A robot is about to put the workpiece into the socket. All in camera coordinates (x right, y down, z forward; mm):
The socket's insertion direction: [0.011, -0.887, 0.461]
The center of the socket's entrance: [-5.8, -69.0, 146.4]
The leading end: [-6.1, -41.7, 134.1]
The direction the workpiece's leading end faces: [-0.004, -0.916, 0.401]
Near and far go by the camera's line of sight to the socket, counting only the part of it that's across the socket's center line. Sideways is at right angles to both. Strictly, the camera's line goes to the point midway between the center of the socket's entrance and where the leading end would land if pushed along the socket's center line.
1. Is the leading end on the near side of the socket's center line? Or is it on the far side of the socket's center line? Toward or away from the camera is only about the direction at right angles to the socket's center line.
Far side

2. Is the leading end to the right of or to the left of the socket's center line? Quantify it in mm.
0 mm

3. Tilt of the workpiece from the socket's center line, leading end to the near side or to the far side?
Near side

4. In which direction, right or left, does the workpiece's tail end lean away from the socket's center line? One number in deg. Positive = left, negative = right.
-1
